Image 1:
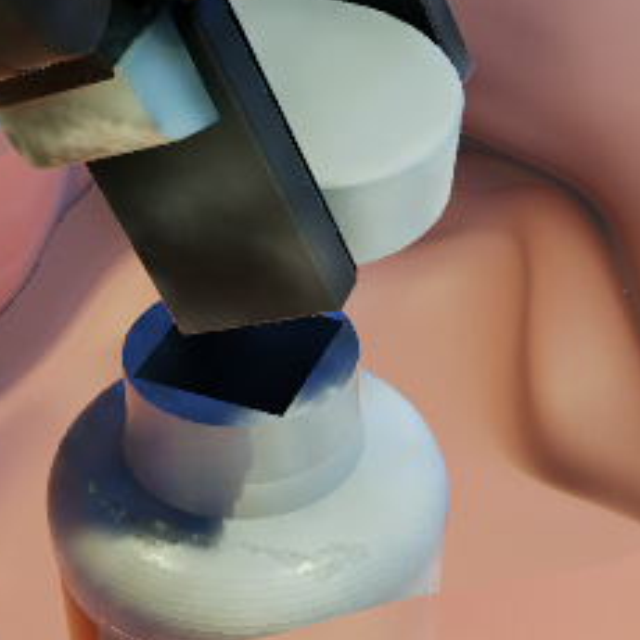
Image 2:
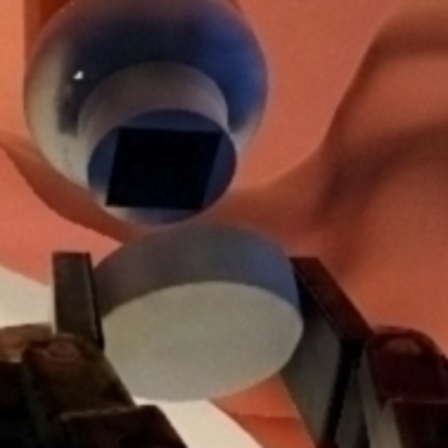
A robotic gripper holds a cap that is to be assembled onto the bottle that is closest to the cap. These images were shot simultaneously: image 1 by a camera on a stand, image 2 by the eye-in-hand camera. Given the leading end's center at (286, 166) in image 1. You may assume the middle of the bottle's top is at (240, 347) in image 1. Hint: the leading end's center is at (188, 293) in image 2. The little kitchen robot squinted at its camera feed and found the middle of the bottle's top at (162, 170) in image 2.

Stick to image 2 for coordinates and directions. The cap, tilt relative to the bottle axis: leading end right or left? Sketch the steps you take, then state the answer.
Leading end at (188, 293)
10 mm back along its center line: (193, 338)
If it were straight, that would be at (196, 335)
The difference has a component of 3.5 px left
At about 5.62 px/mm, that's 3.5 / 5.62 = 0.6 mm
Its rear end leans asin(0.6 / 10) = 3° that way, so its leading end points right
=> Right

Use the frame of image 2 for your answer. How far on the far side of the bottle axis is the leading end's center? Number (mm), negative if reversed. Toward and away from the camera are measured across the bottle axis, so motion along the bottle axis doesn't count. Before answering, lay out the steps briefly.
Image 2: leading end at (188, 293), bottle at (162, 170)
Image 1: leading end at (286, 166), bottle at (240, 347)
Let g be the gap along the axis, d the offset away from image 2's camera, and s the offset to the right in image 2
s ≈ 0.2 mm
In image 2 it looks 23.3 mm out along the axis: 0.67 g + 0.75 d = 23.3
In image 1 it looks 6.5 mm across the axis (right is positive): 0.99 d + 0.11 s = 6.5
Solving: g = 27.5 mm, d = 6.5 mm
=> 6.5

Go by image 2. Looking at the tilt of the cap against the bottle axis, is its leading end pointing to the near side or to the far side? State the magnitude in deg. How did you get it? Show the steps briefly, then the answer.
If it were straight, the cap would be seen about 50° from end-on
It's seen about 54° from end-on
Its rear end leans 54 - 50 = 4° to the far side, so its leading end points to the near side
=> Near side, 4°
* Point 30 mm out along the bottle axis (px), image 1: (231, 150)
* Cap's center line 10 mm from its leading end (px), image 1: (291, 96)
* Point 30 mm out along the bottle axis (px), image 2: (185, 280)
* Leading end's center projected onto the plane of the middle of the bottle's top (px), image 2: (168, 193)
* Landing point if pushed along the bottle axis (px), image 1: (290, 348)

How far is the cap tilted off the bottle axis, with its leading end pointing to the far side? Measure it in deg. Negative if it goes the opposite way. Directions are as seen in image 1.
4

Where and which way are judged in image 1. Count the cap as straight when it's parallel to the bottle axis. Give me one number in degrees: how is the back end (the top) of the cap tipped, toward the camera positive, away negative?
+4°
